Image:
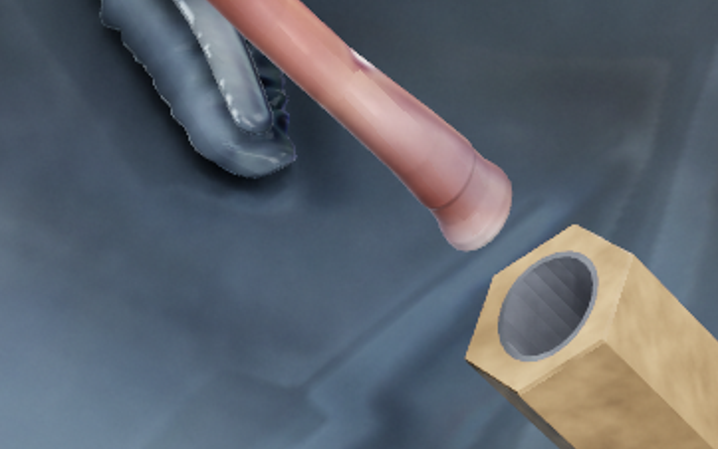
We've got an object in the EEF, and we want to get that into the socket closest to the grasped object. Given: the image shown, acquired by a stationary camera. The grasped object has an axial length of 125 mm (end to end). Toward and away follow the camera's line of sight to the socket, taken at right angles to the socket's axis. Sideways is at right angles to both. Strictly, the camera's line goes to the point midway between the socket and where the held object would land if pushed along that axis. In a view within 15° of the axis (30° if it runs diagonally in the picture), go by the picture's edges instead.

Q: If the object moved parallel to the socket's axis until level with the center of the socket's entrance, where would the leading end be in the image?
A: [579, 310]
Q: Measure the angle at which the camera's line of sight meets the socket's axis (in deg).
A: 53.2
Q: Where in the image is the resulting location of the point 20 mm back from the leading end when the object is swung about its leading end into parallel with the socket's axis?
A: [377, 111]
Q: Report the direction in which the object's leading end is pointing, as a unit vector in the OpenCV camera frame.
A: [0.58, 0.55, 0.60]
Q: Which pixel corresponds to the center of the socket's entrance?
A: [546, 306]
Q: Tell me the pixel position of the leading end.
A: [484, 217]
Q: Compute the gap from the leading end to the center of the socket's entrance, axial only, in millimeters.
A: 19.1
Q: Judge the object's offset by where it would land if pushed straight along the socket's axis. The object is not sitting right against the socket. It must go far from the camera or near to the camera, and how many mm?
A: Far from the camera, by 5.3 mm.
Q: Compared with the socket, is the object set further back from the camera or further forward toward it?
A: Further forward
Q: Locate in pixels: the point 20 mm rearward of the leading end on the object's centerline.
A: [377, 111]
